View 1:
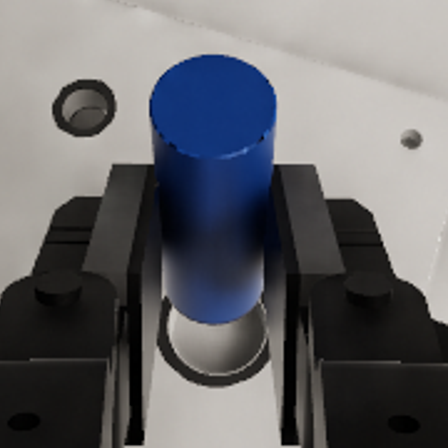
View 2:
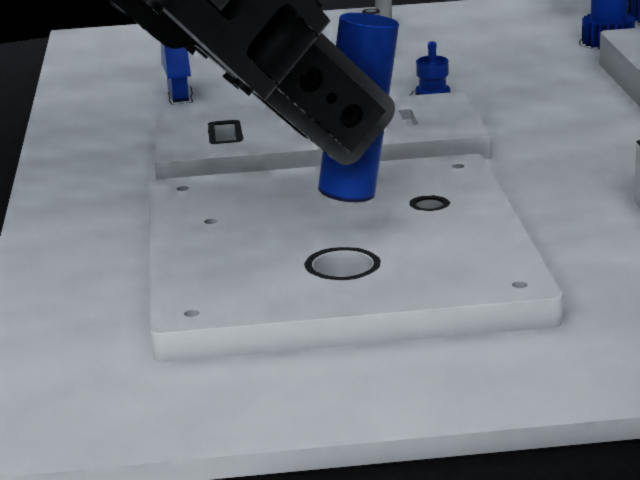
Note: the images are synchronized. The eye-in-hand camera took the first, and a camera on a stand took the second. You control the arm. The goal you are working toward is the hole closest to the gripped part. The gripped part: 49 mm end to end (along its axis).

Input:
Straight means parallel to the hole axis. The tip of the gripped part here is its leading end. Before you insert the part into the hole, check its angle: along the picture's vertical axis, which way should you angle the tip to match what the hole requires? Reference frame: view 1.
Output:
Up
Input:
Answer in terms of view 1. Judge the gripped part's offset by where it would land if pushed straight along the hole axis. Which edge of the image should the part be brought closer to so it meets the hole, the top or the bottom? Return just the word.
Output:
bottom
